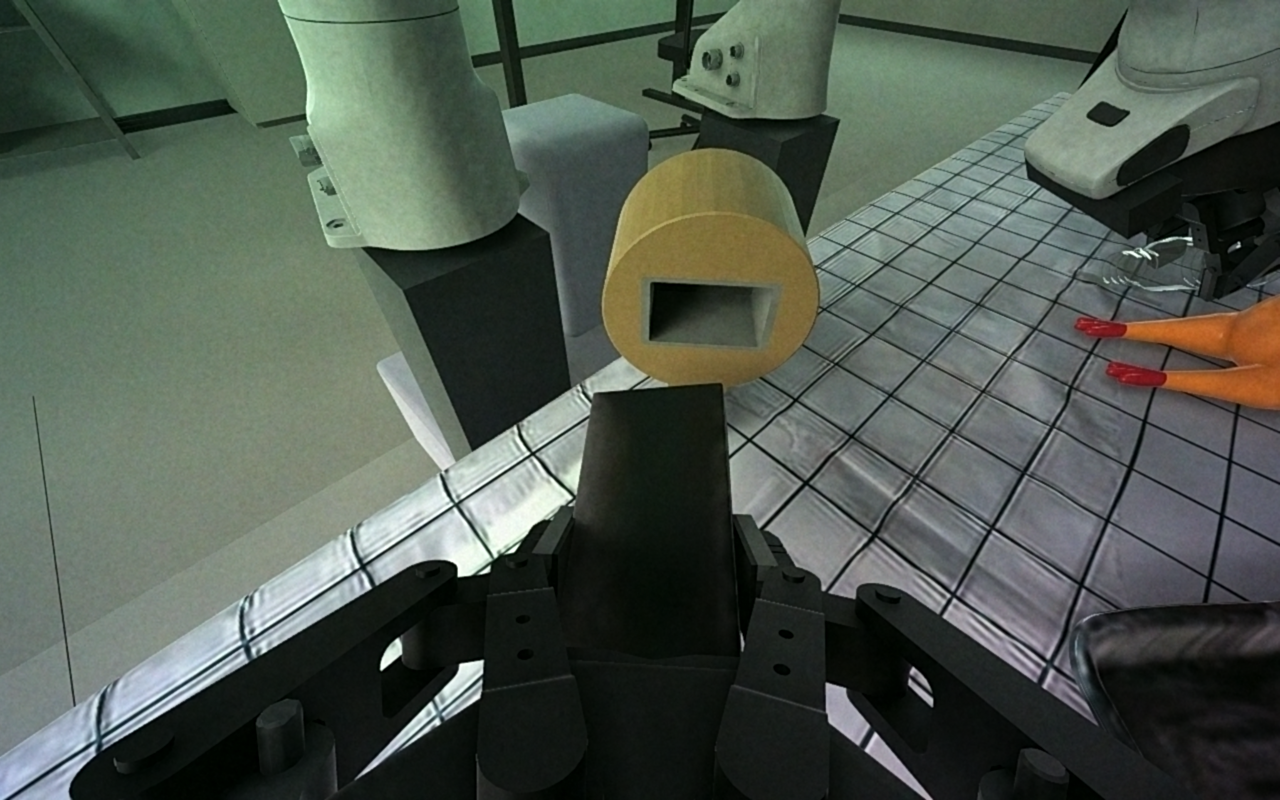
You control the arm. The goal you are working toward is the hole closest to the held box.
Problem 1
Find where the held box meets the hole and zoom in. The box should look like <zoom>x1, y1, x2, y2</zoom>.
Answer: <zoom>350, 220, 930, 800</zoom>
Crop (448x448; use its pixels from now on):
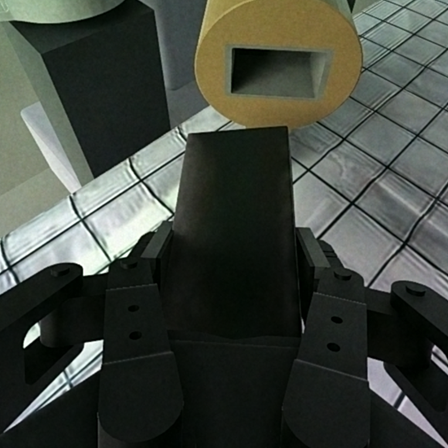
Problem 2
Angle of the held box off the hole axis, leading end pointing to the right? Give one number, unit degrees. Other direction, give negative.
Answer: -1
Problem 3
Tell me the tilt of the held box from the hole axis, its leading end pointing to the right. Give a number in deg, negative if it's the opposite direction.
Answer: -1
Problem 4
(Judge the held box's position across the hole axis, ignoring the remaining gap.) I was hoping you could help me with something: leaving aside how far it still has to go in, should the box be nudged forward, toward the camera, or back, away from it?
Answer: forward
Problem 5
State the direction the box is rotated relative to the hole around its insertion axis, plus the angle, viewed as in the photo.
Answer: counterclockwise, 11°
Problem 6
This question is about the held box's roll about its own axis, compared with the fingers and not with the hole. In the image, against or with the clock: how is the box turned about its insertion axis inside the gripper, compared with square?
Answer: against the clock
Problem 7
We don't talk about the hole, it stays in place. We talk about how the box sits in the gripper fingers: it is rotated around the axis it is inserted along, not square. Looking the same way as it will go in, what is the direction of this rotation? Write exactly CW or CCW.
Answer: CCW
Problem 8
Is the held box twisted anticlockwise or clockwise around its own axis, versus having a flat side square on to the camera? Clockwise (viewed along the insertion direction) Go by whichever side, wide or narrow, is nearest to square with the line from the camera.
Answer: Anticlockwise
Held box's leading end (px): (241, 148)
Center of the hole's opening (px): (276, 74)
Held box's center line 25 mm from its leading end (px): (239, 190)
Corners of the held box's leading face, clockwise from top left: (187, 132), (288, 123), (291, 163), (201, 169)
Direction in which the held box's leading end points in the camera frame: [0.06, -0.74, 0.67]
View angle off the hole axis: 37°
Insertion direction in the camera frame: [0.07, -0.74, 0.67]
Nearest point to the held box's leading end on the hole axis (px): (278, 129)
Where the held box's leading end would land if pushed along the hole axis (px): (244, 93)
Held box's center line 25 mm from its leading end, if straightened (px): (239, 189)
